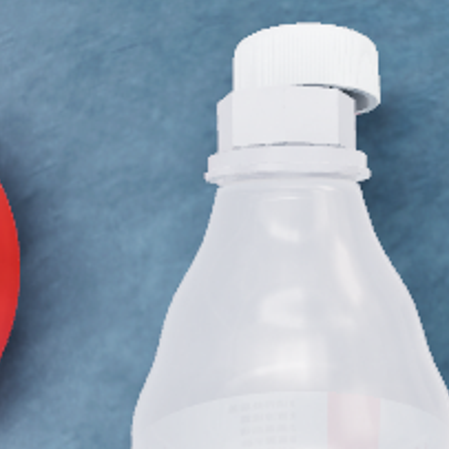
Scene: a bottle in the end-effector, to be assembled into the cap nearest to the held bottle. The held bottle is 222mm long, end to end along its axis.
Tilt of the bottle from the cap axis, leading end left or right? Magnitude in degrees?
0°
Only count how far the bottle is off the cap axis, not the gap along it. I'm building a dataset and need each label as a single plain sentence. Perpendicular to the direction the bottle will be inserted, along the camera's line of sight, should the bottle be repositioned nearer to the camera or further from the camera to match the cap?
It should be repositioned further from the camera.
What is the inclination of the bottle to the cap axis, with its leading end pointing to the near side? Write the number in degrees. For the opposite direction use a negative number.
+3
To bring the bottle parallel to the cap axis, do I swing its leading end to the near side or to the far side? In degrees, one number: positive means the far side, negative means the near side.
+3
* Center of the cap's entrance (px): (306, 103)
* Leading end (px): (285, 99)
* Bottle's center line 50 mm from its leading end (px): (290, 345)
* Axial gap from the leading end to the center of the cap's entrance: 3.1 mm
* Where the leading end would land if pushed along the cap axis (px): (285, 85)
